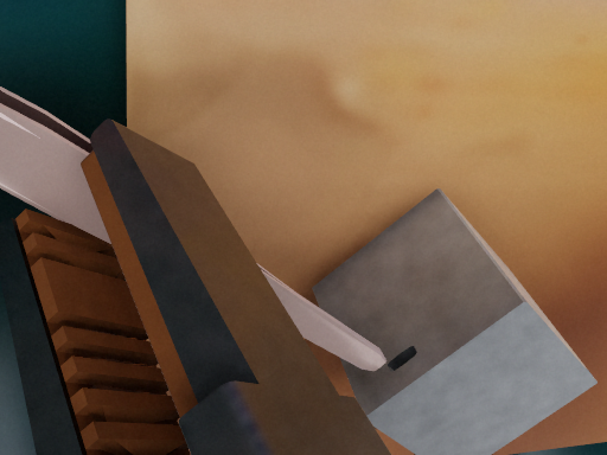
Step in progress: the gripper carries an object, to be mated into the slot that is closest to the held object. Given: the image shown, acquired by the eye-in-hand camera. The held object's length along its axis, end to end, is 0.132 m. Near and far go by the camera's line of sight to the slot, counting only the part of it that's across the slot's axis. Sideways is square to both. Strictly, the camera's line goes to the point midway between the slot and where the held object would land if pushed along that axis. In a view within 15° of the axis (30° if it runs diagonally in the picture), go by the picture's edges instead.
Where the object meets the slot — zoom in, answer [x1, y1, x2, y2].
[270, 275, 450, 455]
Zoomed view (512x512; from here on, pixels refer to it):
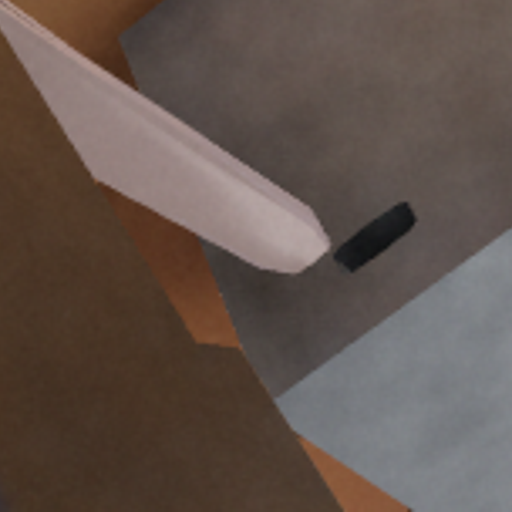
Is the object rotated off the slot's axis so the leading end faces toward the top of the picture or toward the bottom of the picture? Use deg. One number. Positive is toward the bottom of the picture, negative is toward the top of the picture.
-4
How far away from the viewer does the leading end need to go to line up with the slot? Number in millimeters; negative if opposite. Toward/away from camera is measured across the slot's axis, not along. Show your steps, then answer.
Leading end at [307, 252], slot at [374, 238]
Gap along the axis ≈ 3.7 mm
Pushed straight in, it lands at [335, 273]
Its miss has a component of 9.4 px away from the viewer
Scale that way ≈ 10.71 px/mm
Offset = 9.4 / 10.71 = 0.9 mm
Final answer: -0.9
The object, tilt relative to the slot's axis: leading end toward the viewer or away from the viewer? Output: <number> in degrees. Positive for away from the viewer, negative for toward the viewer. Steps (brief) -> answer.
If it were straight, the object would be seen about 42° from end-on
It's seen about 38° from end-on
Its rear end leans 42 - 38 = 4° toward the viewer, so its leading end points away from the viewer
Final answer: 4
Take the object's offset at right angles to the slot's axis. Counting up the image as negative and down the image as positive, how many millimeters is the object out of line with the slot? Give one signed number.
+3.7 mm
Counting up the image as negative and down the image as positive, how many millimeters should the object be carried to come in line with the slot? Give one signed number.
-3.7 mm
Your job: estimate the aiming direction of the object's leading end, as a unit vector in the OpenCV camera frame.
[0.61, 0.46, 0.65]
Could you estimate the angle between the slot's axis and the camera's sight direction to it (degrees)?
41
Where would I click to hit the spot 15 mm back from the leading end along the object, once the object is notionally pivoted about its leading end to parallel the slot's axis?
[184, 156]
